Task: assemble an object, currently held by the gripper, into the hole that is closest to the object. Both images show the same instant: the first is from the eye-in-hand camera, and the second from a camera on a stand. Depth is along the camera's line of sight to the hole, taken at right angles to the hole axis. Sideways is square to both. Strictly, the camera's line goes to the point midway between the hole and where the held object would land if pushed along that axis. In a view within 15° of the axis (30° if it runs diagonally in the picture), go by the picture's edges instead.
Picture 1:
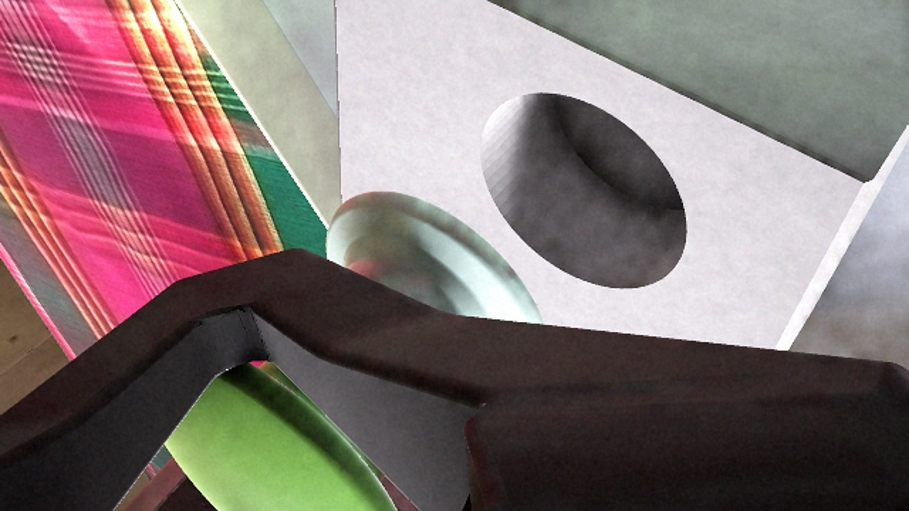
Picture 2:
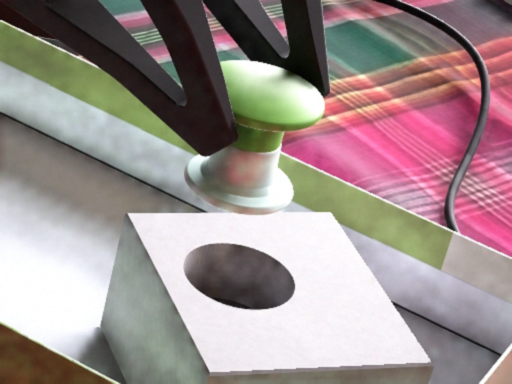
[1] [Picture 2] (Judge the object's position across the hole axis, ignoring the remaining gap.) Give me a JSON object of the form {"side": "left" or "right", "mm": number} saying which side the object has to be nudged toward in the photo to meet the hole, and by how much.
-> {"side": "right", "mm": 6.8}
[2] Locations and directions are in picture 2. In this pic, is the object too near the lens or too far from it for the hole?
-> Too near
